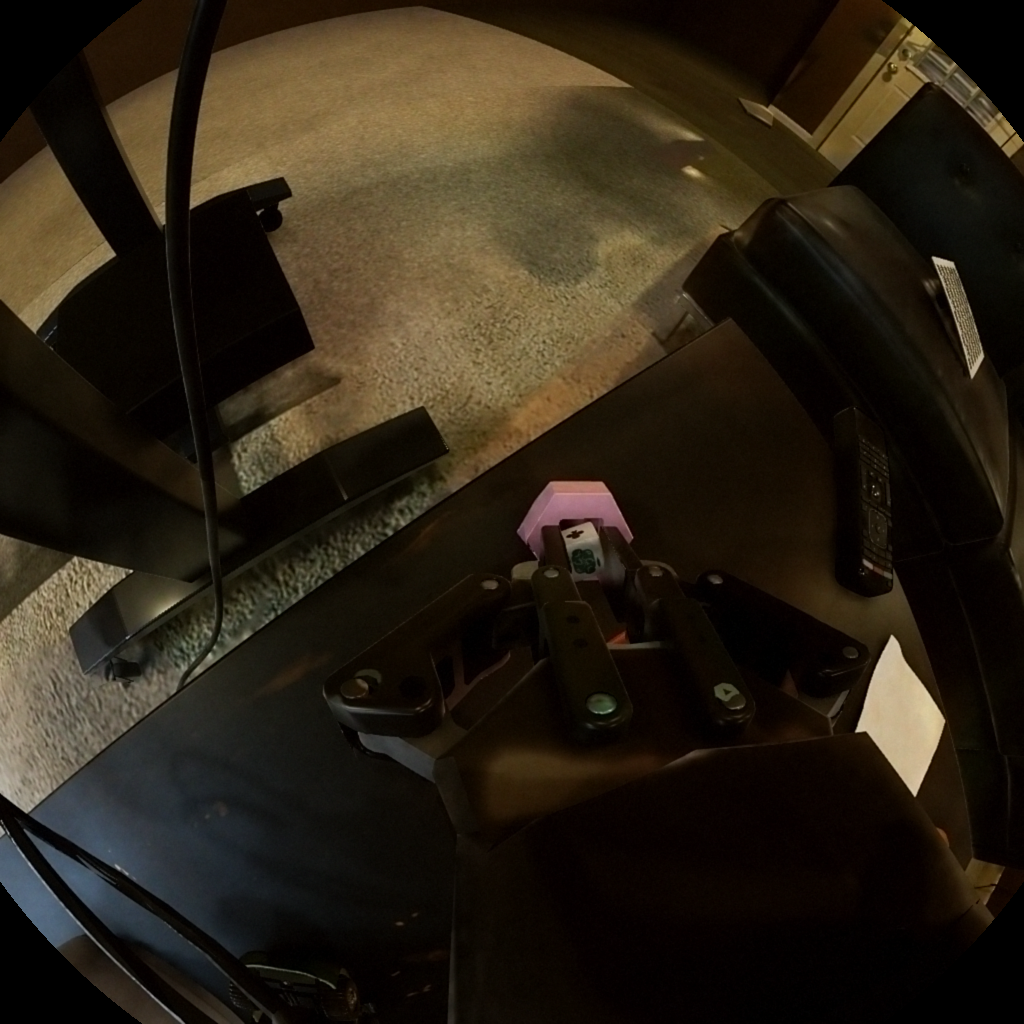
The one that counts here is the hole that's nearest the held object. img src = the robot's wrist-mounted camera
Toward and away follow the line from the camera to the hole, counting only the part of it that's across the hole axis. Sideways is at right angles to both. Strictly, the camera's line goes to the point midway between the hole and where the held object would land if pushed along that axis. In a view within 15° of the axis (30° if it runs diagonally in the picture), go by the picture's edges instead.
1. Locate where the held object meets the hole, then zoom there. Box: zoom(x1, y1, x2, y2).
zoom(510, 500, 610, 600)
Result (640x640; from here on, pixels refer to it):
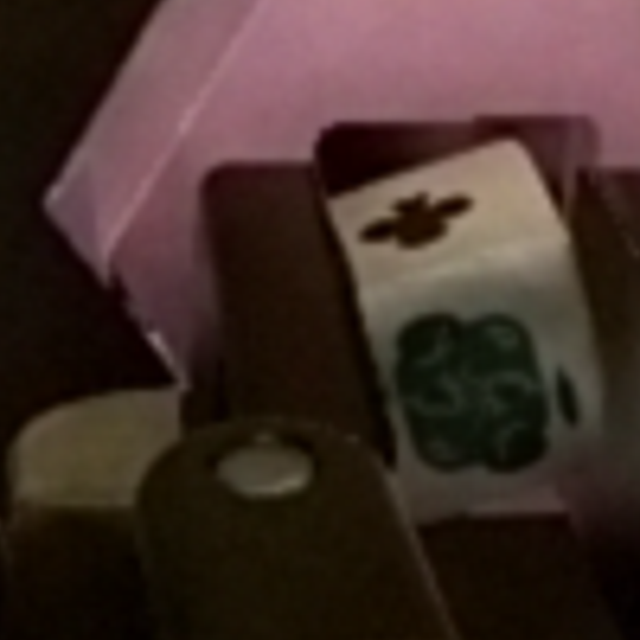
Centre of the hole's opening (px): [452, 252]
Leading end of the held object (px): [429, 280]
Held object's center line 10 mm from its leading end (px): [453, 350]
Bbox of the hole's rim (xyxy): [305, 115, 601, 385]
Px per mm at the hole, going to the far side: 14.0
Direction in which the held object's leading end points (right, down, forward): [-0.01, -0.36, 0.93]
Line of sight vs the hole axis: 25°
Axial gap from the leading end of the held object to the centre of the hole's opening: 2.0 mm
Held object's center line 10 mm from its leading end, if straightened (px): [453, 348]
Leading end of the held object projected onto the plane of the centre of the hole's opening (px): [424, 268]

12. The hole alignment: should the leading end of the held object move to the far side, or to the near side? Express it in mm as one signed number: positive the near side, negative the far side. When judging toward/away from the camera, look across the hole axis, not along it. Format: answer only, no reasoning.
0.3

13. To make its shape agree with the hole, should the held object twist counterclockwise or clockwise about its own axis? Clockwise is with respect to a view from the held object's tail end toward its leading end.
Clockwise
